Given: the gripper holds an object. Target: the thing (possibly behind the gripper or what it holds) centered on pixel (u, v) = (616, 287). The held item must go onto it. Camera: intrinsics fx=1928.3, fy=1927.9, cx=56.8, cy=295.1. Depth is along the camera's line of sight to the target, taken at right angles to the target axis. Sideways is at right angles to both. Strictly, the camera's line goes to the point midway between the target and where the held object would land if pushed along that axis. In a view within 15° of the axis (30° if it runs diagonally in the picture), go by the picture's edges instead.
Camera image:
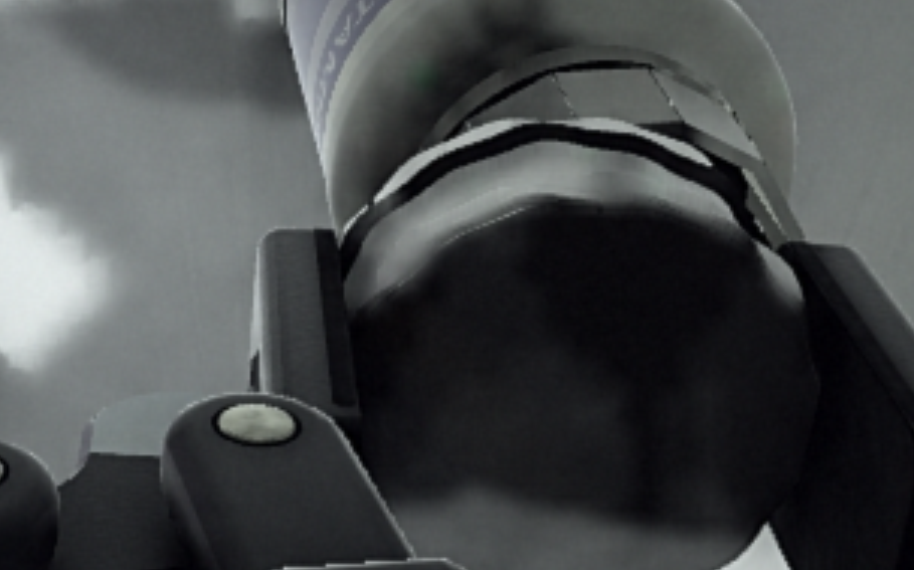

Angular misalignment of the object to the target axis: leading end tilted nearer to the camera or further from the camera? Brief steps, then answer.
If it were straight, the object would be seen about 34° from end-on
It's seen about 28° from end-on
Its tail end leans 34 - 28 = 6° nearer to the camera, so its leading end points further from the camera
Answer: further
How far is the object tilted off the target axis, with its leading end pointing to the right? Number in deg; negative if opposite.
+1
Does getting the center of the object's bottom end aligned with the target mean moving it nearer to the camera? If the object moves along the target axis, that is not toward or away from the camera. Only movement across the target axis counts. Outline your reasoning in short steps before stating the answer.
Leading end at [542, 333], target at [616, 287]
Gap along the axis ≈ 12.1 mm
Pushed straight on, it lands at [514, 265]
Its miss has a component of 60.7 px nearer to the camera
Scale that way ≈ 9.31 px/mm
Offset = 60.7 / 9.31 = 6.5 mm
Answer: no
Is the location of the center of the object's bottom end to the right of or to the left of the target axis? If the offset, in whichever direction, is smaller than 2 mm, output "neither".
left
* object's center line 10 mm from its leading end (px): [562, 389]
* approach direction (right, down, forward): [0.01, -0.50, 0.87]
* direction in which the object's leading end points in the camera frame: [0.06, -0.43, 0.90]
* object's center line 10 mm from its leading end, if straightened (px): [568, 397]
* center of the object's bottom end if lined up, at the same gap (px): [650, 356]
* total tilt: 5°
